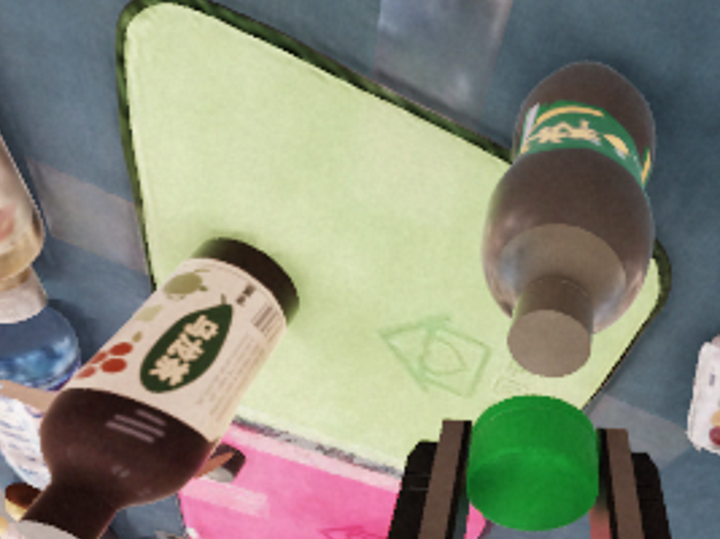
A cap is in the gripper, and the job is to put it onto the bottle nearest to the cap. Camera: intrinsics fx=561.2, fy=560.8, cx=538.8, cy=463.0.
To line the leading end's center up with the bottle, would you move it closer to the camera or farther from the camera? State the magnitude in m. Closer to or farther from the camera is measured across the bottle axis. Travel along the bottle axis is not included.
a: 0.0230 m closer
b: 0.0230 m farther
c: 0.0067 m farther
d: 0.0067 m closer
c
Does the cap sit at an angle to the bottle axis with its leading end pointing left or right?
Left
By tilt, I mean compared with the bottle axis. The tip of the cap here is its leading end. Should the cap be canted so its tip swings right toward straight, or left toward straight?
Right
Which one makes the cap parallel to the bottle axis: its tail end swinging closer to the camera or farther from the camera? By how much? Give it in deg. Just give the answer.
Farther, 4.1 degrees
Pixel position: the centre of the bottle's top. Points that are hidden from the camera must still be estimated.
[548, 346]
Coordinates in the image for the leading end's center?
[533, 440]
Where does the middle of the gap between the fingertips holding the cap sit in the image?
[532, 468]
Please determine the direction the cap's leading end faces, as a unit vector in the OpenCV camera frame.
[0.01, -0.74, 0.67]
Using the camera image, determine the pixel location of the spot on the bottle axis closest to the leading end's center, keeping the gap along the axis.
[529, 456]
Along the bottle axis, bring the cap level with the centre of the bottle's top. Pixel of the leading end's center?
[552, 328]
